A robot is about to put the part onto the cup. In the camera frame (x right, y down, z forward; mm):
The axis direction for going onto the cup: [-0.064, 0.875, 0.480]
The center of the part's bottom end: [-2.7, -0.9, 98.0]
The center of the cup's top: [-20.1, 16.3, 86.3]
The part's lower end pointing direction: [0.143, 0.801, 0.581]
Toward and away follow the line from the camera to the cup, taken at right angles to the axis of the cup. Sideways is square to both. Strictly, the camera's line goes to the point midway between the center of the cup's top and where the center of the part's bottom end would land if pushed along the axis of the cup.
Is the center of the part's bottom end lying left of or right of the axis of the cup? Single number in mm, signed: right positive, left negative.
18.7

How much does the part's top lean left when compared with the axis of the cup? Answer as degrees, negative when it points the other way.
13

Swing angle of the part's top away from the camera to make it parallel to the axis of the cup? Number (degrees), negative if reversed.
6

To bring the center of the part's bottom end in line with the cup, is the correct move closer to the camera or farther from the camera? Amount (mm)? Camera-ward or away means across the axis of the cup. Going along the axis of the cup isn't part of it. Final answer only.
Closer, 16.7 mm
